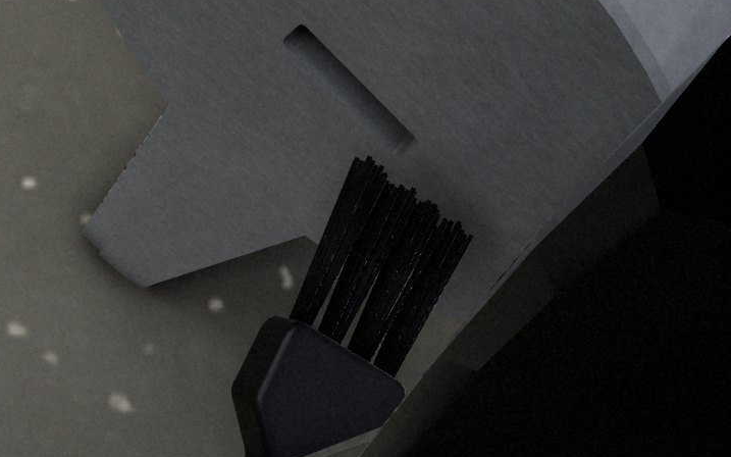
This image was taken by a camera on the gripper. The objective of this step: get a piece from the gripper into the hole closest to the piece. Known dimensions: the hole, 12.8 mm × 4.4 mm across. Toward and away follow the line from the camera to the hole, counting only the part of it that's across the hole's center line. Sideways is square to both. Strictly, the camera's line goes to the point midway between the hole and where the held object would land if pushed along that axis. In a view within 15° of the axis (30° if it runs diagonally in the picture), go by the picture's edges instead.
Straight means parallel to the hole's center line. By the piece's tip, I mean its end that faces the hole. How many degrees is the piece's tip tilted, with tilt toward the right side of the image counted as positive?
-13°
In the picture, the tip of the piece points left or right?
left
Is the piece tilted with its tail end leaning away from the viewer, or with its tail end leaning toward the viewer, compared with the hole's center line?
away
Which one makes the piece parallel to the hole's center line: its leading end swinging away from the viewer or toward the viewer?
away
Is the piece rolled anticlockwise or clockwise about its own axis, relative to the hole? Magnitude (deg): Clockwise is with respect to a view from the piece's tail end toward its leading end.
20° clockwise
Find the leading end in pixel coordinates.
(418, 190)
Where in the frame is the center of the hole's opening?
(350, 92)
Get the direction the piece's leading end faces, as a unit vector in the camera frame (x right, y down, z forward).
[0.42, -0.87, 0.25]
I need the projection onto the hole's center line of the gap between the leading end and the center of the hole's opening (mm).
4.3
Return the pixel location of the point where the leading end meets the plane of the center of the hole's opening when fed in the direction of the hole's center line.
(450, 150)
